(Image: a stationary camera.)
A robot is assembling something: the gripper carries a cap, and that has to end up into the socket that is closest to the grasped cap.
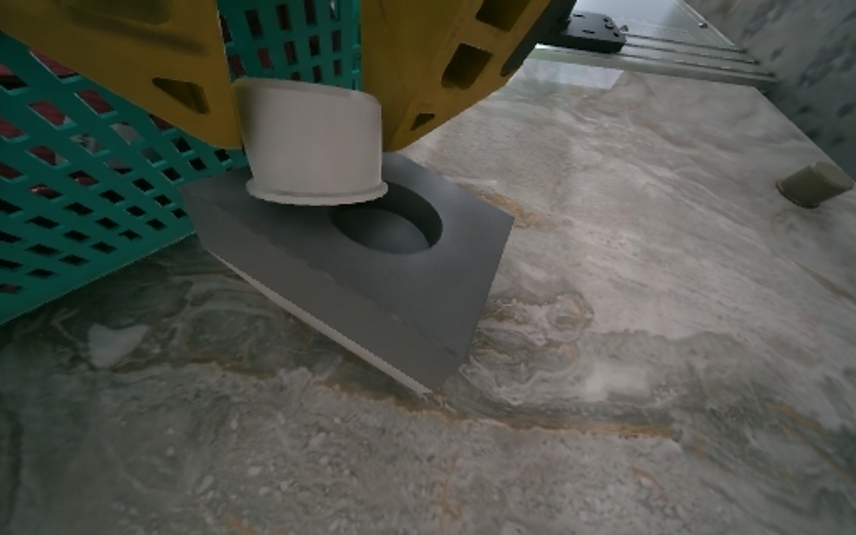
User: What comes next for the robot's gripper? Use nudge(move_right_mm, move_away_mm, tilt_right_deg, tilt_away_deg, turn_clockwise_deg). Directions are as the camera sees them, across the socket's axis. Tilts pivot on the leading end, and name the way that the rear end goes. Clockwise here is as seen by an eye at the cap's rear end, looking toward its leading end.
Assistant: nudge(18.3, 4.8, 11, -19, 0)
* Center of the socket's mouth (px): [388, 211]
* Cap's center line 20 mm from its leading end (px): [312, 95]
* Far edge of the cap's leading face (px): [335, 176]
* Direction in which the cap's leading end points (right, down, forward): [-0.08, 0.87, 0.48]
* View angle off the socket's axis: 55.1°
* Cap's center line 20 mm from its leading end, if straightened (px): [326, 103]
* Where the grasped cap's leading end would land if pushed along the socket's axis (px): [322, 208]
